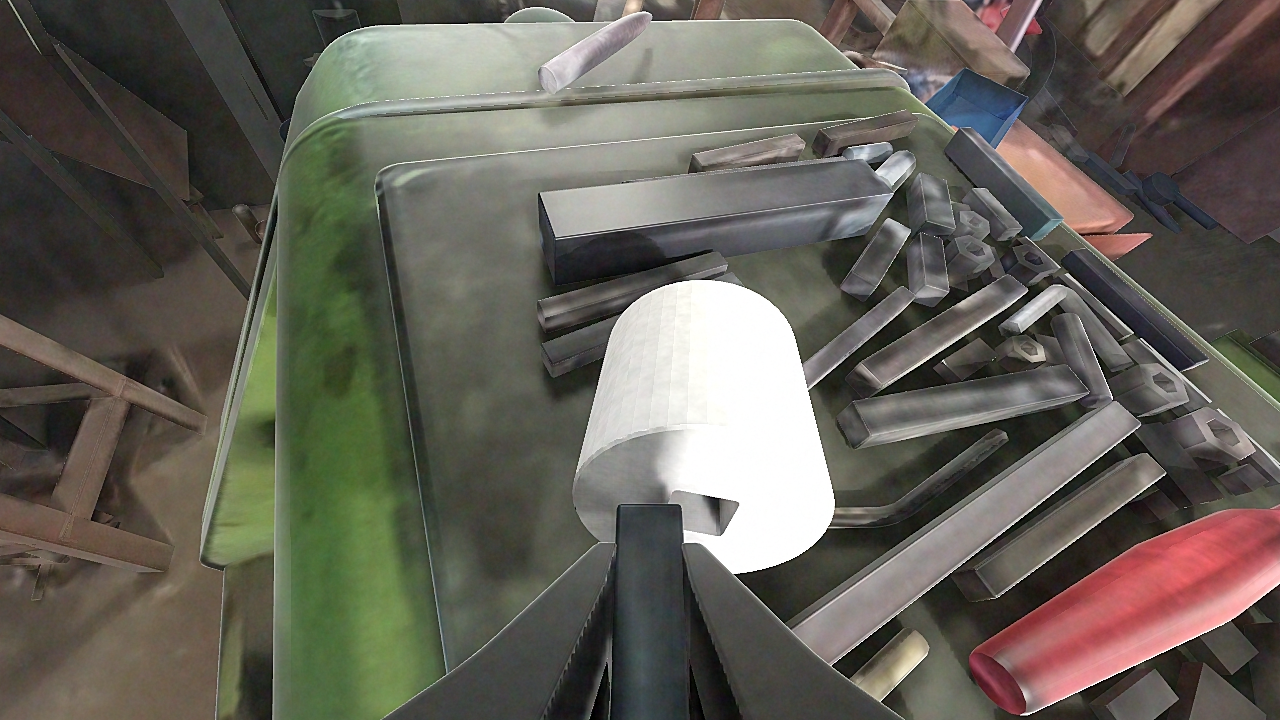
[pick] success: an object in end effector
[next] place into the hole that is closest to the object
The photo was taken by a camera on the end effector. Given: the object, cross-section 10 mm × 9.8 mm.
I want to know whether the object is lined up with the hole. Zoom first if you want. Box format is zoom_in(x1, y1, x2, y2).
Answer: zoom_in(480, 240, 960, 720)
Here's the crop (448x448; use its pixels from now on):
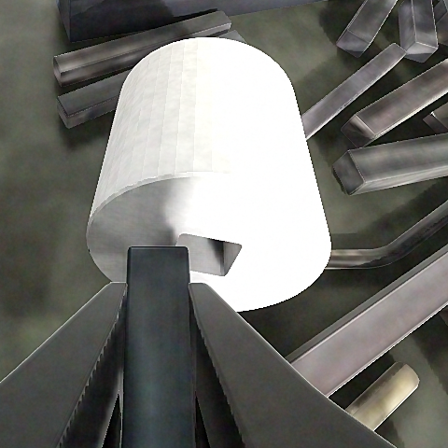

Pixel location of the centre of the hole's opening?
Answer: (204, 255)

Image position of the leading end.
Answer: (158, 255)

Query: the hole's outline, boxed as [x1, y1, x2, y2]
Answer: [167, 232, 244, 277]

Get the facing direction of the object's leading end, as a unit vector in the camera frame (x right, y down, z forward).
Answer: [0.01, -0.80, 0.60]

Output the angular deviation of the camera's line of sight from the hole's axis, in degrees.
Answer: 58

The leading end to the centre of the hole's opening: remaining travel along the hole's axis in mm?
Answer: 3.8 mm

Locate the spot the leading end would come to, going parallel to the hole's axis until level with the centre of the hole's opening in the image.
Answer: (160, 235)

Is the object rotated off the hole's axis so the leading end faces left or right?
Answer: Left

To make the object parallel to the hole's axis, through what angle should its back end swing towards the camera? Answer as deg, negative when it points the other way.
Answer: +13

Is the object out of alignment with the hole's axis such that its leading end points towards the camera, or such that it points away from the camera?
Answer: Towards

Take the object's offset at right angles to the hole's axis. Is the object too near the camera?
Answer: Yes

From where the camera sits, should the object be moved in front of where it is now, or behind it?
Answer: behind

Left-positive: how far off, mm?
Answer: 8.0 mm

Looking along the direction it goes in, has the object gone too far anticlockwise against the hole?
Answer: Yes

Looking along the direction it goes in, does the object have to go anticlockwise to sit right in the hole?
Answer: No
